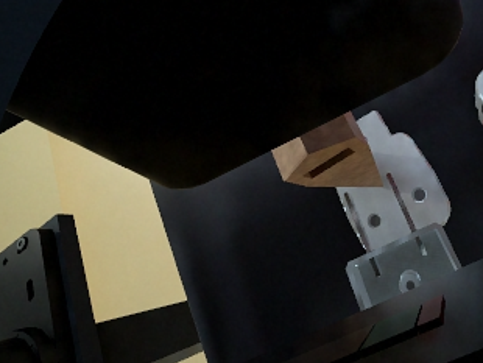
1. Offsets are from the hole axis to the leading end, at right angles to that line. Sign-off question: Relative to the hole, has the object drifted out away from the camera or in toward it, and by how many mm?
Out away from the camera, 5.2 mm

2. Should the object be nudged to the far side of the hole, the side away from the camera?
No

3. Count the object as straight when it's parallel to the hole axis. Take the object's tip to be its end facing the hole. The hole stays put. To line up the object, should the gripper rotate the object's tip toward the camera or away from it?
Rotate the tip 4° away from the camera.

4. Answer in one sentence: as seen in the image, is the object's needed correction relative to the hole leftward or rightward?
Its needed correction is leftward.

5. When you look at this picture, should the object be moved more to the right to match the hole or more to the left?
left

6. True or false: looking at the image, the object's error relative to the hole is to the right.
True

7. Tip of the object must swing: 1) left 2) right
1
